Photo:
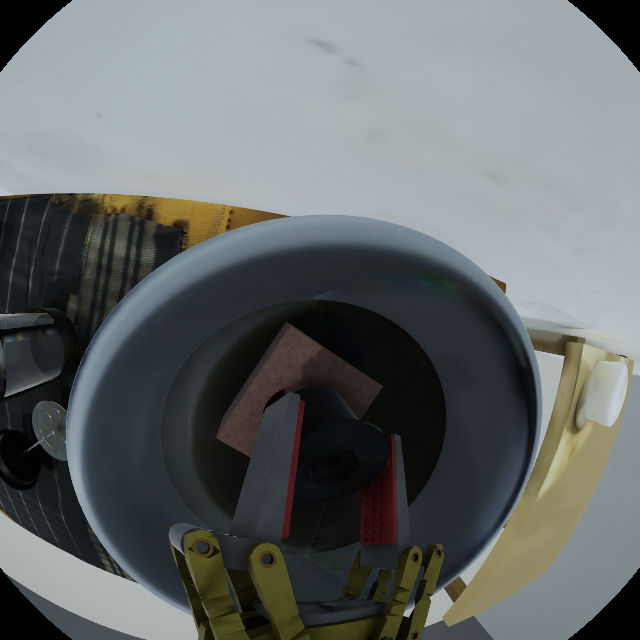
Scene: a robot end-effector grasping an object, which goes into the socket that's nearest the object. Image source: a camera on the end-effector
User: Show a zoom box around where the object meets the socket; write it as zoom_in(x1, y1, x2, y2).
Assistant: zoom_in(220, 320, 380, 480)
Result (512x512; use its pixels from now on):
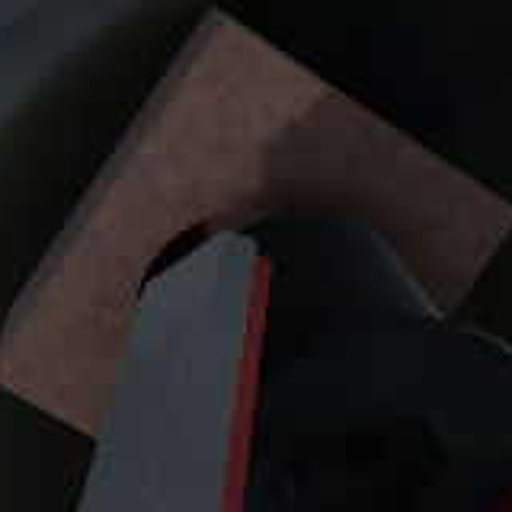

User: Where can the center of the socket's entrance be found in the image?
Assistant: (249, 317)

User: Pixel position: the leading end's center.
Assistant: (297, 294)

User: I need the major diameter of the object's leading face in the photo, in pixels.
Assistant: 203

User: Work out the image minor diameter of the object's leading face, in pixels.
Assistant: 156

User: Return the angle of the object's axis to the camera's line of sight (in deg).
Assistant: 38.7

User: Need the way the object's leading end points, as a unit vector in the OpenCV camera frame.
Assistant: [-0.24, -0.30, 0.92]

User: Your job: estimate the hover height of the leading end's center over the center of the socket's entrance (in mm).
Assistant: 7.0

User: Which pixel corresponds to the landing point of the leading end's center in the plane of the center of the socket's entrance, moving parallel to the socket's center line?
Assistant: (291, 280)

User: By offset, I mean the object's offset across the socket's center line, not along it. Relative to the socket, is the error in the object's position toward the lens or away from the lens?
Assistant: Toward the lens

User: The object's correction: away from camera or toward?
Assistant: Away from the camera.

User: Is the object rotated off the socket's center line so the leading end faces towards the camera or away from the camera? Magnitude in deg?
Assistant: 15.1 degrees towards

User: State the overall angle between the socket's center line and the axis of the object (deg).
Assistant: 15.2
